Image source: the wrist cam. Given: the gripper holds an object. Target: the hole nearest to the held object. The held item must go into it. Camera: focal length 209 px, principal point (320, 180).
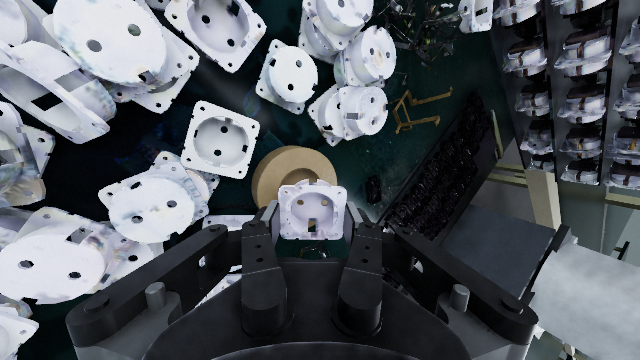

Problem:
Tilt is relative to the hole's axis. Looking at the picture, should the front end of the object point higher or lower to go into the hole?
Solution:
lower
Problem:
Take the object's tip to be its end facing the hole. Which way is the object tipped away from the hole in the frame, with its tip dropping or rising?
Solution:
rising
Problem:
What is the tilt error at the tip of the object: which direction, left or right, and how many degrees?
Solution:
Right, 26°
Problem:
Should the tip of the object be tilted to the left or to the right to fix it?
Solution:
The tip should be tilted to the left.
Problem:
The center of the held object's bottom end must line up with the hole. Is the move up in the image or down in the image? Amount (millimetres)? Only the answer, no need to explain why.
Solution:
up, 2 mm
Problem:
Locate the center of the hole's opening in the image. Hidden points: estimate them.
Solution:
(301, 191)
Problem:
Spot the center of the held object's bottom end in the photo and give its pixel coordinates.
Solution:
(312, 201)
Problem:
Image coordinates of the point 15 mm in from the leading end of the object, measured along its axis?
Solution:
(312, 212)
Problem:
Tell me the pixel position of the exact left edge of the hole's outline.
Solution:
(278, 194)
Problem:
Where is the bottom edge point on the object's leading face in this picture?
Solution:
(312, 223)
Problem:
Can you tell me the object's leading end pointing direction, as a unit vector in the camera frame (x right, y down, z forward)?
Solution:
[-0.03, -0.41, 0.91]
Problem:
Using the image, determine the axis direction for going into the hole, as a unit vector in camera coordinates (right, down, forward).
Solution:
[-0.47, -0.22, 0.85]
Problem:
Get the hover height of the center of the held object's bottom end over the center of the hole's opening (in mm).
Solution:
24 mm
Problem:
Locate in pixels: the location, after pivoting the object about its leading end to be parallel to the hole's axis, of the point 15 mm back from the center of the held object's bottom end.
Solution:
(321, 208)
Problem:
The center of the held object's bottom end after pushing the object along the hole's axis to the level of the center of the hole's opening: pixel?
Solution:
(300, 193)
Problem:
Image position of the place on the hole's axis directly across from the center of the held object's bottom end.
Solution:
(312, 199)
